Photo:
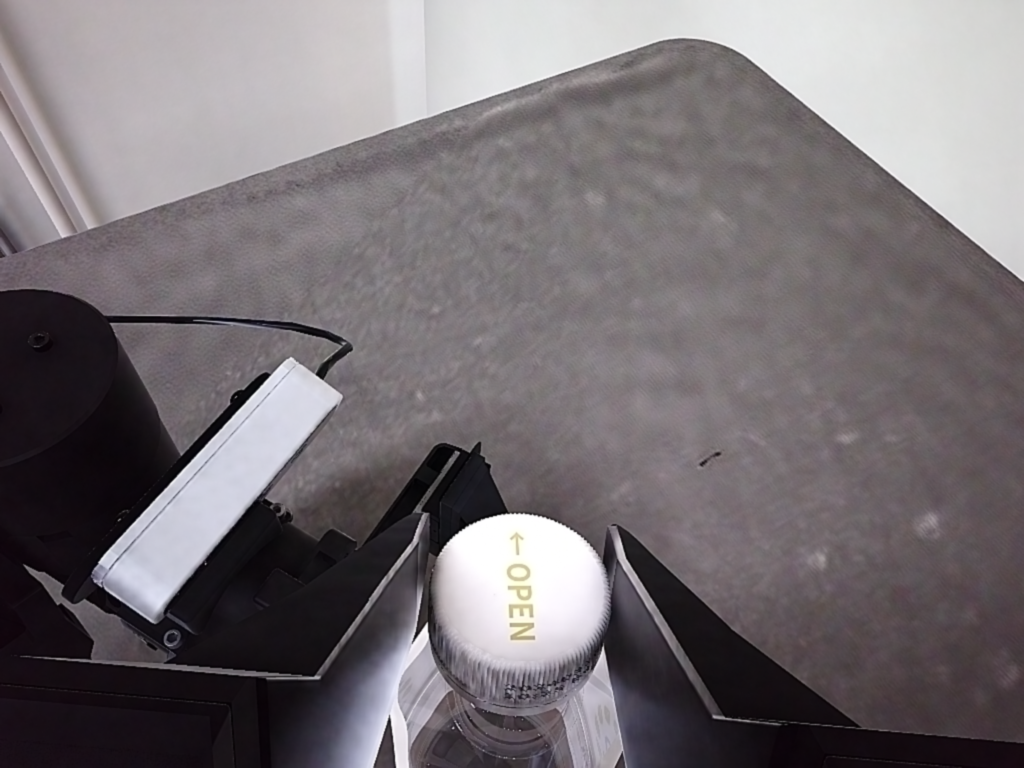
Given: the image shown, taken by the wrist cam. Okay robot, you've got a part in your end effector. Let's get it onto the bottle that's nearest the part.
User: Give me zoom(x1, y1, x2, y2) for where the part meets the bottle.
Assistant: zoom(360, 478, 650, 768)
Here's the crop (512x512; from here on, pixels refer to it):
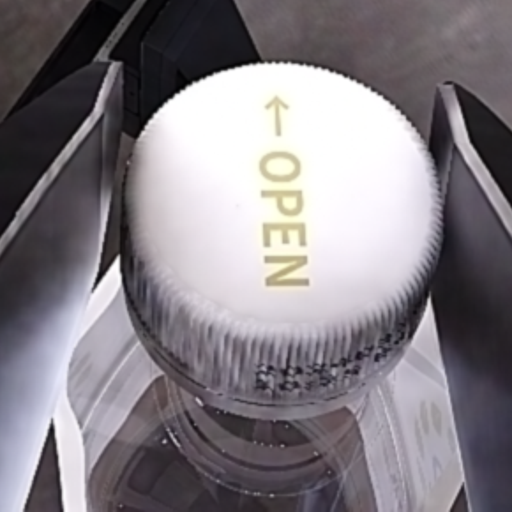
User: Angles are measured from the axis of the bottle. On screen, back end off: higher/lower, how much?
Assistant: Higher, 13.7°
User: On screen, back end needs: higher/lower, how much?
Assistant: Lower, 13.7°
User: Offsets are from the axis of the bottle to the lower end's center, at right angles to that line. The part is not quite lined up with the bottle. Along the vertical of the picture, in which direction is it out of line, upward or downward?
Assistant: Downward
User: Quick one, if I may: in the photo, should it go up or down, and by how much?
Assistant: Up, 1.5 mm
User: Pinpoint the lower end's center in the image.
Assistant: (273, 271)
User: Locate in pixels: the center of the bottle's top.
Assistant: (279, 335)
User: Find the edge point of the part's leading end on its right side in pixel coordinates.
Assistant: (423, 275)
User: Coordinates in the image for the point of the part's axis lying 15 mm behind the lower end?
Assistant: (285, 187)
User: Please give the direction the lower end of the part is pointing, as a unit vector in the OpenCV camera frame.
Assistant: [-0.07, 0.74, 0.67]
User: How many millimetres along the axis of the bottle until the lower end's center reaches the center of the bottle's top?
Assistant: Can't tell exactly from nearly end-on: about 26 to 44 mm. A side view would help.
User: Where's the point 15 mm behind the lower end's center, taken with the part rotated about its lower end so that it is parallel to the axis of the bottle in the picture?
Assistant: (282, 224)
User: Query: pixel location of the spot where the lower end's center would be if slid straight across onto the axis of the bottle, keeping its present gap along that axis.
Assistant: (298, 256)
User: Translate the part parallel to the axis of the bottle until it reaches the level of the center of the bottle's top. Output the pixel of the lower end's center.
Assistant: (259, 348)
